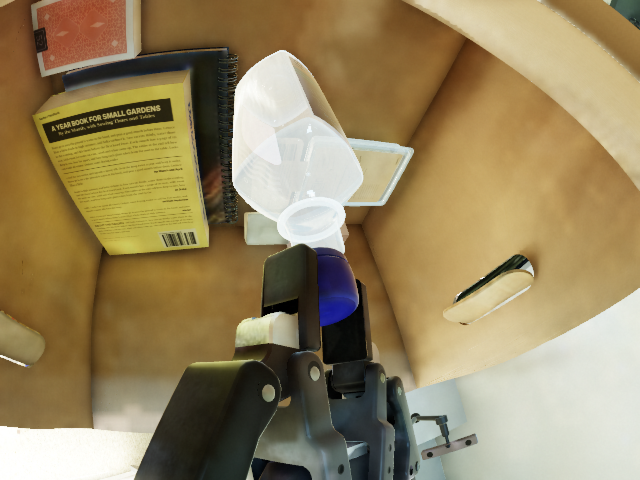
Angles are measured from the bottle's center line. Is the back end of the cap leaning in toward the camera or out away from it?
toward
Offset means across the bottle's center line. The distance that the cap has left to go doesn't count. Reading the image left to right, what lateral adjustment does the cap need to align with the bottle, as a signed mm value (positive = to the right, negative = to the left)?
+4.4 mm
